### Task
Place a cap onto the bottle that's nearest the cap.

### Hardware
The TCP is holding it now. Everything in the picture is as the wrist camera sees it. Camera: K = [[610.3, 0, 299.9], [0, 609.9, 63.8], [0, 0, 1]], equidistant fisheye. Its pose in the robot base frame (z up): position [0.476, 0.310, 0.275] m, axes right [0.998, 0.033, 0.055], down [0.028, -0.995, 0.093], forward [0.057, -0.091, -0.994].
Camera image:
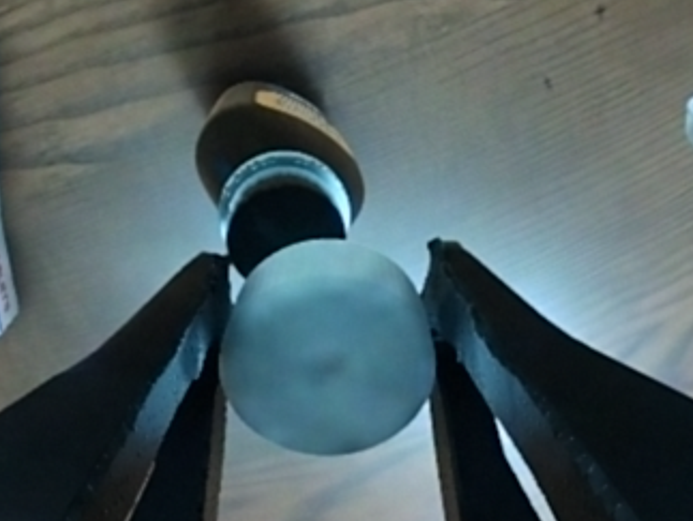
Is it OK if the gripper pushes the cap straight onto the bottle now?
No. Tilt the cap's tail end 6° right and 4° farther from the camera, pivoting on its leading end. Move the cap 0.0052 m left and 0.0031 m closer to the camera. Then guide it straight on.

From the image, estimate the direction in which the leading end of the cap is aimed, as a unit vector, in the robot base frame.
[0.11, -0.06, -0.99]

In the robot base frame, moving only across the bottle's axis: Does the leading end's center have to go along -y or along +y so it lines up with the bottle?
+y

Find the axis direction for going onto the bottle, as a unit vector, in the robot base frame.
[0.00, 0.00, -1.00]

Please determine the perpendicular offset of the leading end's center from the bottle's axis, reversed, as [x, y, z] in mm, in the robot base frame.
[-5.6, 2.2, 0.0]

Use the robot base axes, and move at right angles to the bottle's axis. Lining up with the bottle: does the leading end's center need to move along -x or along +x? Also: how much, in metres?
0.0056 m -x
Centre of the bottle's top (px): [286, 242]
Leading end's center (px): [328, 328]
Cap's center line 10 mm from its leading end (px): [327, 358]
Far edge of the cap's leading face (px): [338, 405]
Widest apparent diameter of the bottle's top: 123 px
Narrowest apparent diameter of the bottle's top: 111 px
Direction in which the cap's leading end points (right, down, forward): [0.05, -0.03, 1.00]
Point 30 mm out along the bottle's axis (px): [292, 312]
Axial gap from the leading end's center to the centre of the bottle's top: 0.0314 m
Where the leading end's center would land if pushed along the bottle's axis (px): [313, 252]
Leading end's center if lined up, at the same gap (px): [293, 316]
